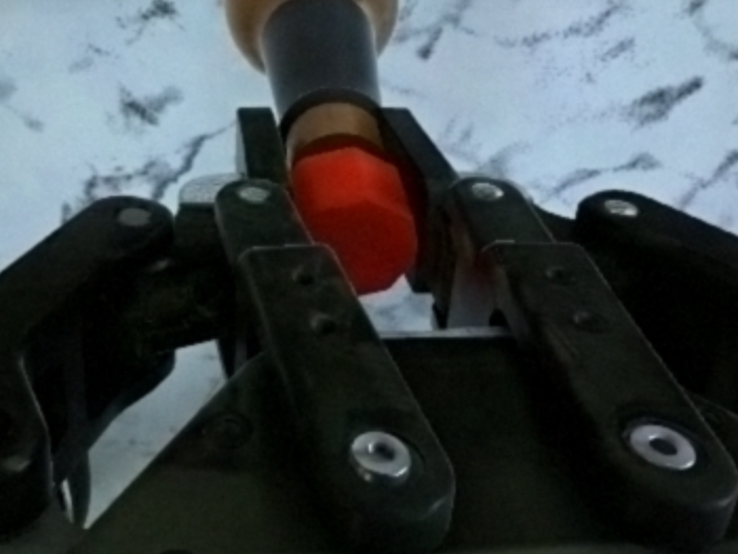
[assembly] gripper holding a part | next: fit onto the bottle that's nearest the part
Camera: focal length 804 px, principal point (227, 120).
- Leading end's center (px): (338, 200)
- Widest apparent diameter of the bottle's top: 102 px
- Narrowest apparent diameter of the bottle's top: 83 px
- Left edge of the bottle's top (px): (289, 182)
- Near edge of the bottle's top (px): (334, 132)
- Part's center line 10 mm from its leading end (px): (348, 236)
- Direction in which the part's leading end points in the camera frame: [-0.07, -0.54, 0.84]
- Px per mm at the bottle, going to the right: 5.1
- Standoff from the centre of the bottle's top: 10.9 mm
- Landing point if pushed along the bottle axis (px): (333, 168)
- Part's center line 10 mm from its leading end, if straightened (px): (342, 234)

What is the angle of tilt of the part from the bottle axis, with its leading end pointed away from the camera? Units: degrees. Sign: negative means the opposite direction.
-3

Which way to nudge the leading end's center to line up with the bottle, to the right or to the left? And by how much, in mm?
Right, 1.0 mm

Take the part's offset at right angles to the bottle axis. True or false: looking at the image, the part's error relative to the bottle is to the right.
False

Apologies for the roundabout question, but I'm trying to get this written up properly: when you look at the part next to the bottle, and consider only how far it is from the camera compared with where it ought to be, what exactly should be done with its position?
Move it farther from the camera
